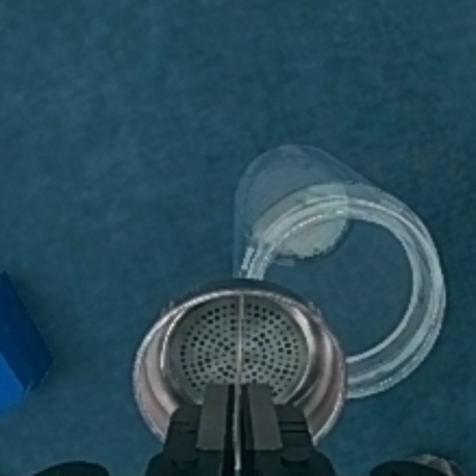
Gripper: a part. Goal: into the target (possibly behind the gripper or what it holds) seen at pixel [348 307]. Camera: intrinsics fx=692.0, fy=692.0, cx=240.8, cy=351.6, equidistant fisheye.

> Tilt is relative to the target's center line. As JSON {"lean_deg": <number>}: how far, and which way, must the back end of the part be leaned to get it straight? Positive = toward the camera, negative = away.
{"lean_deg": 8.1}

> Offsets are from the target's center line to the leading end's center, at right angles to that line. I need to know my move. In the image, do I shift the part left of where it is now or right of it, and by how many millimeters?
Right of it, 32.3 mm
